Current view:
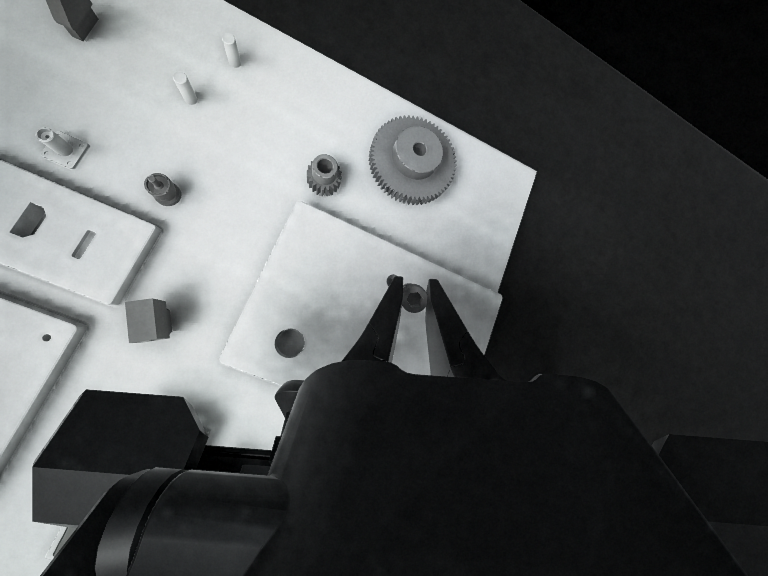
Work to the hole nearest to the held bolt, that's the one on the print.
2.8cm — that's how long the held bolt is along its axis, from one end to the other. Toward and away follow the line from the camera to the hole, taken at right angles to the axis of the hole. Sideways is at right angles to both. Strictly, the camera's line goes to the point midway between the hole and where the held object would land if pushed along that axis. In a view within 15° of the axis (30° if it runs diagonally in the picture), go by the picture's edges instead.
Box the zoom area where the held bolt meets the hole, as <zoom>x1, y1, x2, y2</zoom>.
<zoom>370, 250, 470, 350</zoom>
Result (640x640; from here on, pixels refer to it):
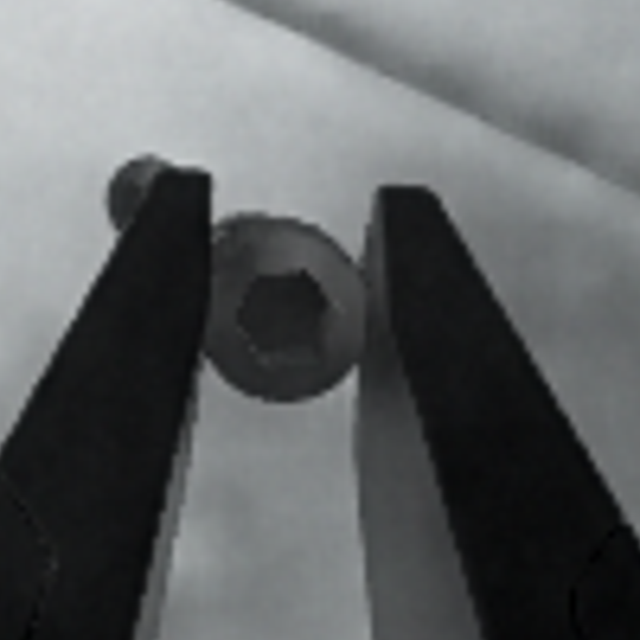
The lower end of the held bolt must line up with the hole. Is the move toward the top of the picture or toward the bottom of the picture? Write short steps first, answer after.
Leading end at (247, 257), hole at (151, 201)
Gap along the axis ≈ 30.4 mm
Pushed straight in, it lands at (158, 295)
Its miss has a component of 86.6 px toward the bottom of the picture
Scale that way ≈ 10.04 px/mm
Offset = 86.6 / 10.04 = 8.6 mm
Answer: Up
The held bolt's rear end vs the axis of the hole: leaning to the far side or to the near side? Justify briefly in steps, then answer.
Leading end at (247, 257)
20 mm back along its center line: (273, 298)
If it were straight, that would be at (324, 224)
The difference has a component of 74.3 px to the near side
At about 12.41 px/mm, that's 74.3 / 12.41 = 6.0 mm
Its rear end leans asin(6.0 / 20) = 17° that way, so its leading end points to the far side
Answer: Near side
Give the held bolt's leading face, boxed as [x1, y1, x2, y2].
[200, 209, 295, 303]
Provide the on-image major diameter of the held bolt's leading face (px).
96 px
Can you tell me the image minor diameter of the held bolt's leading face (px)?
93 px
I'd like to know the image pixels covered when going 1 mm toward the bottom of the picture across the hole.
10.0
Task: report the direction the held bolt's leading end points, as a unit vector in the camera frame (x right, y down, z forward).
[-0.02, -0.15, 0.99]
